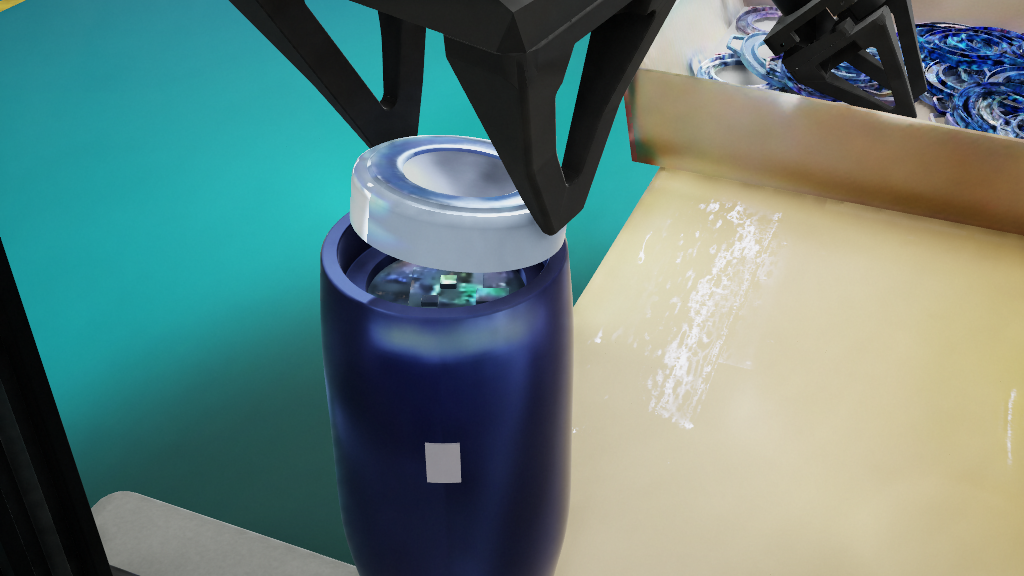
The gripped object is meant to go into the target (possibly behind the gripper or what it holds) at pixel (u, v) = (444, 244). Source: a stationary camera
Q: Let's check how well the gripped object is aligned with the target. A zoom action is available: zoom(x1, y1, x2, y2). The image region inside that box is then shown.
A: zoom(260, 0, 730, 470)
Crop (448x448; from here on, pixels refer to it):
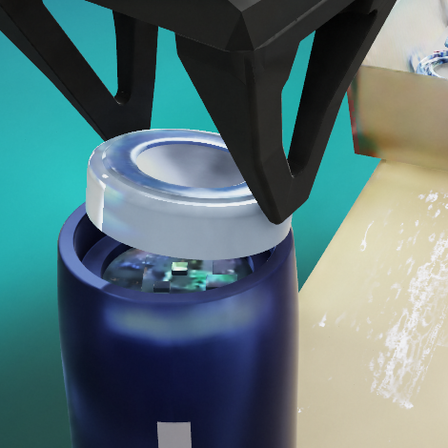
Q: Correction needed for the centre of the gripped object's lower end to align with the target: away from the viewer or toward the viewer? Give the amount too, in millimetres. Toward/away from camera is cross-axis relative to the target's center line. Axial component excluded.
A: away, 8.1 mm
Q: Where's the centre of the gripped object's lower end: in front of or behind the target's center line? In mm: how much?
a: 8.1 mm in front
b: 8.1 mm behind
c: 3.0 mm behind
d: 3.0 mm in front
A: a
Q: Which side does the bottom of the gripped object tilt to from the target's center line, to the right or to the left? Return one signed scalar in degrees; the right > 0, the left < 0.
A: -7
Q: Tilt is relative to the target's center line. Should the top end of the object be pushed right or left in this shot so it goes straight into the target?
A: Left.
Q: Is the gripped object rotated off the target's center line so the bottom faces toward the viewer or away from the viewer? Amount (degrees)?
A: toward, 7°
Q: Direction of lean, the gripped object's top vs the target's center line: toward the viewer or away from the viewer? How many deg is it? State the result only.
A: away, 7°
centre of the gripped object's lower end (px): (188, 211)
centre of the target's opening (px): (176, 233)
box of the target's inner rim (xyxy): [73, 182, 277, 293]
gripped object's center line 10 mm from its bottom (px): (192, 179)
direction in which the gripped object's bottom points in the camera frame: [-0.12, 0.87, 0.47]
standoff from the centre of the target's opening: 12.7 mm
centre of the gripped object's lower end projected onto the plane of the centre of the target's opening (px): (190, 247)
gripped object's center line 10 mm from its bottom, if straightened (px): (187, 181)
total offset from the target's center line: 9.1 mm
